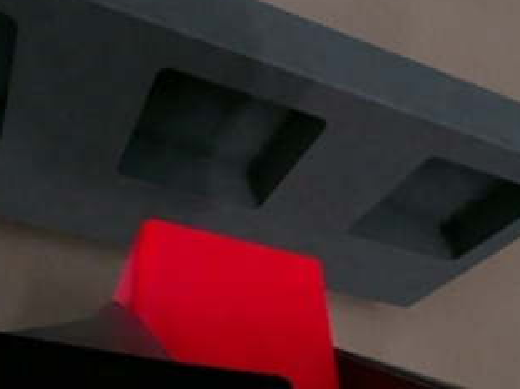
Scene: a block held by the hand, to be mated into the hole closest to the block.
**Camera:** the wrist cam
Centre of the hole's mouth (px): (216,149)
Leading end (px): (206,296)
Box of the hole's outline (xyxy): [114, 64, 331, 210]
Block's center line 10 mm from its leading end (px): (206,344)
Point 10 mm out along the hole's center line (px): (214,190)
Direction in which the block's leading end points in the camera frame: [-0.04, -0.72, 0.69]
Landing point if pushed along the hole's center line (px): (214,154)
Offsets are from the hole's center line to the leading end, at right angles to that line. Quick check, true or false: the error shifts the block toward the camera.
False
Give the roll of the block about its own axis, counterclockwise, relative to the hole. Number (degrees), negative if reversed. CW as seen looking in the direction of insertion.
2
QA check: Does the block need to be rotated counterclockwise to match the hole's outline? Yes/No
No
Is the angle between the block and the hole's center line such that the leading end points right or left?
Left
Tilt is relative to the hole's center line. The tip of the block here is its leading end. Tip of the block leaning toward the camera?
No
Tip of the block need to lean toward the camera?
Yes
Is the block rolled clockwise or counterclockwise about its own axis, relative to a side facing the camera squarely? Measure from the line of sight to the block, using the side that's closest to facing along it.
Clockwise
